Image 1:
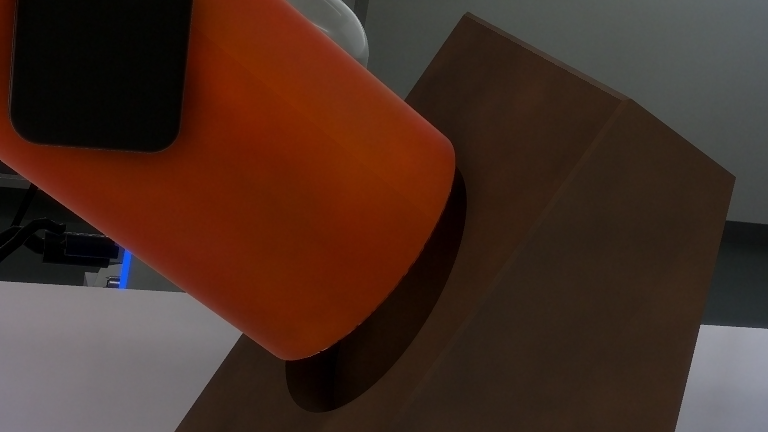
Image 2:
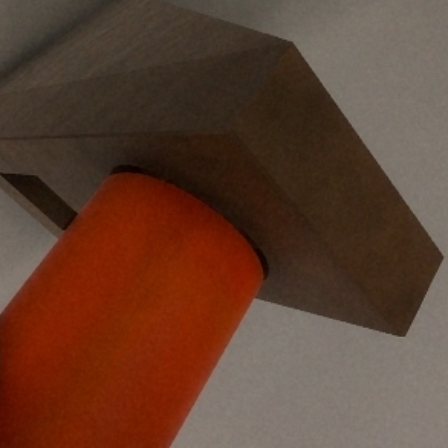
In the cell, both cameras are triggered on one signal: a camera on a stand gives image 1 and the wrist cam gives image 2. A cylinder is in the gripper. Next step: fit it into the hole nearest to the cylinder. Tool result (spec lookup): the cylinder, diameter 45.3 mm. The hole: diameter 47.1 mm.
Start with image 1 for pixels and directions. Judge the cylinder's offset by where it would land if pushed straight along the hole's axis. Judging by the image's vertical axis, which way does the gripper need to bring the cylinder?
Down

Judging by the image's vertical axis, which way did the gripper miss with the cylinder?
Up

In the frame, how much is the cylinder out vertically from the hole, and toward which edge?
4.1 mm, toward the top edge

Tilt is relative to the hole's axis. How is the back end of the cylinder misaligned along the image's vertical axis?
Tilted up

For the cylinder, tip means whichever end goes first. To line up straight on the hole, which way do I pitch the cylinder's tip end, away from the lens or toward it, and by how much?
Away from the lens, 2.1°

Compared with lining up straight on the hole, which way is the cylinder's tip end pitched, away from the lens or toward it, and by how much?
Toward the lens, 2.1°

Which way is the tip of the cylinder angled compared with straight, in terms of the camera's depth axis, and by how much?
Toward the camera, 2.1°

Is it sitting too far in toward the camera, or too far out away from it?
Too far out away from it

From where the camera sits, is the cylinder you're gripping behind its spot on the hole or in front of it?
Behind
